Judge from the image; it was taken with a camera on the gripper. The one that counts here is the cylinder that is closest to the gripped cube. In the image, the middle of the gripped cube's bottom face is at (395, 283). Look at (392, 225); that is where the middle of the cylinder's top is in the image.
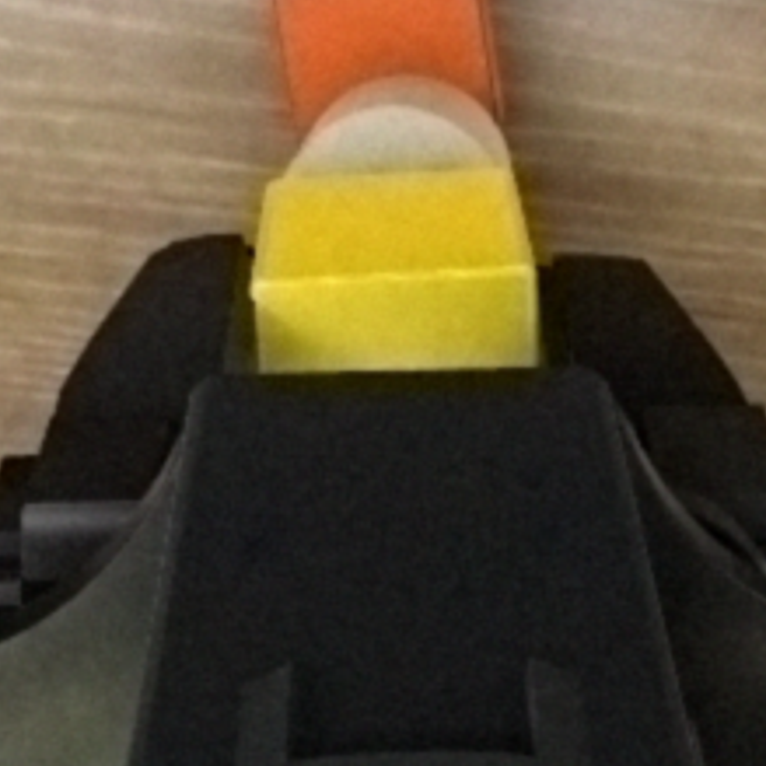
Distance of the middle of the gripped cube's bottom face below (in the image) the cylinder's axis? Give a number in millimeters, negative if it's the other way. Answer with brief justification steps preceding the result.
Leading end at (395, 283), cylinder at (392, 225)
Gap along the axis ≈ 4.1 mm
Pushed straight on, it lands at (397, 274)
Its miss has a component of 49.2 px toward the bottom of the picture
Scale that way ≈ 7.84 px/mm
Offset = 49.2 / 7.84 = 6.3 mm
Answer: 6.3
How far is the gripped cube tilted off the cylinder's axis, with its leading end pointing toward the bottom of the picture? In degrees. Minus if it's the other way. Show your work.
Leading end at (395, 283)
20 mm back along its center line: (397, 359)
If it were straight, that would be at (383, 330)
The difference has a component of 29.9 px toward the bottom of the picture
At about 8.79 px/mm, that's 29.9 / 8.79 = 3.4 mm
Its back end leans asin(3.4 / 20) = 10° that way, so its leading end points toward the top of the picture
Answer: -10
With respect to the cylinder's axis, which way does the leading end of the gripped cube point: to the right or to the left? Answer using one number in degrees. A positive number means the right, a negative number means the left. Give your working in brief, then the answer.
Leading end at (395, 283)
20 mm back along its center line: (397, 359)
If it were straight, that would be at (383, 330)
The difference has a component of 13.8 px to the right
At about 9.13 px/mm, that's 13.8 / 9.13 = 1.5 mm
Its back end leans asin(1.5 / 20) = 4° that way, so its leading end points to the left
Answer: -4
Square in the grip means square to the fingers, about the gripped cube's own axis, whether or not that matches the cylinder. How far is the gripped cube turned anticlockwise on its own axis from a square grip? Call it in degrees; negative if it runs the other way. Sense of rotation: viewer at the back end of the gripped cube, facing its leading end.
2
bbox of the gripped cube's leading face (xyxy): [265, 164, 518, 395]
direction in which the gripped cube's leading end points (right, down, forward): [-0.01, -0.35, 0.94]
